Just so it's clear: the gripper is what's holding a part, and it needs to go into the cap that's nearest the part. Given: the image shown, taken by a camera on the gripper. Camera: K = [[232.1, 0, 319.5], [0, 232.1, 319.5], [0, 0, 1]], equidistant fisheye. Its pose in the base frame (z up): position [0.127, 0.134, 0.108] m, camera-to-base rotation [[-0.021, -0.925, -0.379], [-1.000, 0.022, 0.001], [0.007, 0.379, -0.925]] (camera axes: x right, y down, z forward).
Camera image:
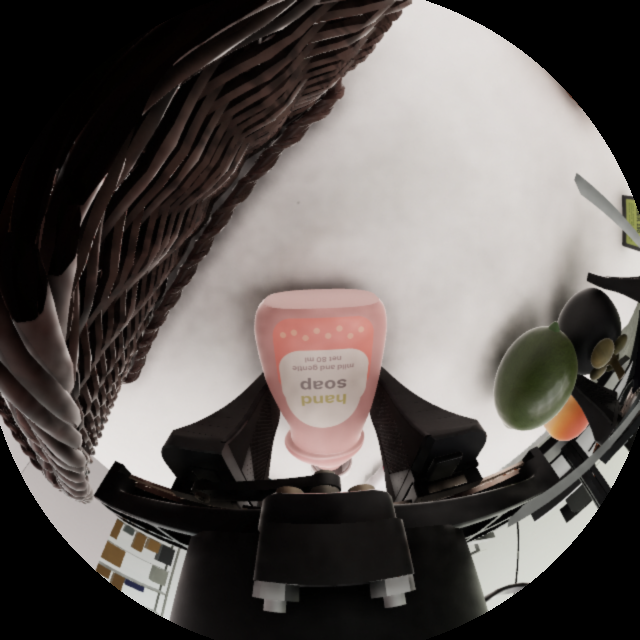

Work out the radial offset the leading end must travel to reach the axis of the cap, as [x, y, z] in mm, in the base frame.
[0.0, -1.7, -1.2]

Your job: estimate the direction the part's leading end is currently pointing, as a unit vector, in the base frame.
[-1.00, 0.00, 0.00]

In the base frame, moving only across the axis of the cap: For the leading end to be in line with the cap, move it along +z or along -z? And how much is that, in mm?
-z, 1.2 mm

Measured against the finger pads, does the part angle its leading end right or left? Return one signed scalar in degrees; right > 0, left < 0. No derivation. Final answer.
-1

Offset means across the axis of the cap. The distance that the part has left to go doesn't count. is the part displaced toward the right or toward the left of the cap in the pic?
toward the left

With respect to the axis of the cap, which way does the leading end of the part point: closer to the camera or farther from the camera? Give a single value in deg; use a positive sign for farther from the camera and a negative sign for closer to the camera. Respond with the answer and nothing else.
1

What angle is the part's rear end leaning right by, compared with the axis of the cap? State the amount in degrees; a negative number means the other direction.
0

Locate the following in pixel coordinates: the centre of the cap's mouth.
(331, 460)

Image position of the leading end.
(328, 458)

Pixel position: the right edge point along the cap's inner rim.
(349, 459)

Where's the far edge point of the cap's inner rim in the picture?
(331, 446)

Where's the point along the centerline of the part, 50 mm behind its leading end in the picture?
(329, 407)

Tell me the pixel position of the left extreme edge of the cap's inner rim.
(313, 459)

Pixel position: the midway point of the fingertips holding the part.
(323, 380)

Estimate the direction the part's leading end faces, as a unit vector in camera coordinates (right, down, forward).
[0.02, 0.92, 0.38]

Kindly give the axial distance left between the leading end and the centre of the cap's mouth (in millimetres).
3.4 mm

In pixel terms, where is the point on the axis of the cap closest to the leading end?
(331, 457)

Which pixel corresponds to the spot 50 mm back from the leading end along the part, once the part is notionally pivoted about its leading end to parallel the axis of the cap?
(329, 406)

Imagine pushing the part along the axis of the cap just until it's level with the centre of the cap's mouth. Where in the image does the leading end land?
(328, 461)
